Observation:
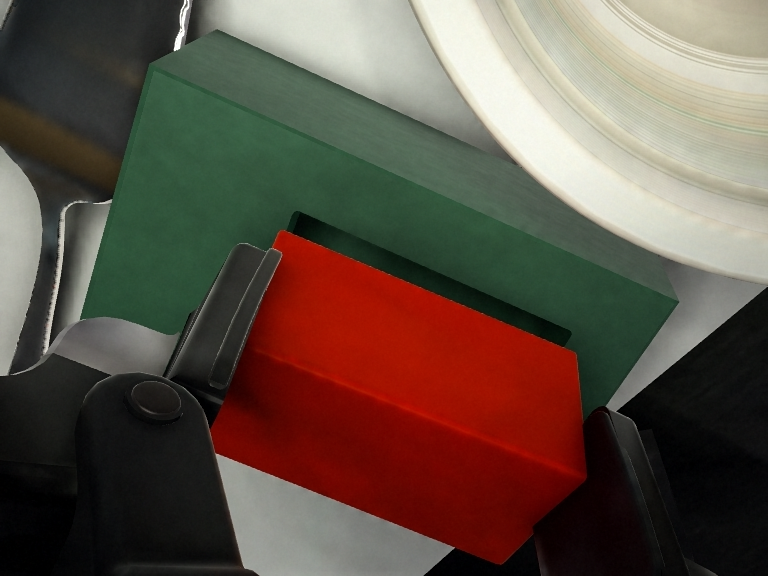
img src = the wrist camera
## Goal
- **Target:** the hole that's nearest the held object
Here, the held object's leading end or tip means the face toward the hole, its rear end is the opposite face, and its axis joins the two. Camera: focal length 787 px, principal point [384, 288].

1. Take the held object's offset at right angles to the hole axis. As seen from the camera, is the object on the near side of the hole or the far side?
near
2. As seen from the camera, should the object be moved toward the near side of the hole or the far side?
far
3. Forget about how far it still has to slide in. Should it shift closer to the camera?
No
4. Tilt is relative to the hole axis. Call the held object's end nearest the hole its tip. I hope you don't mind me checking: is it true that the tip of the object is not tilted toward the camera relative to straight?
No
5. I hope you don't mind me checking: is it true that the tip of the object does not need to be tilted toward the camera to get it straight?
Yes
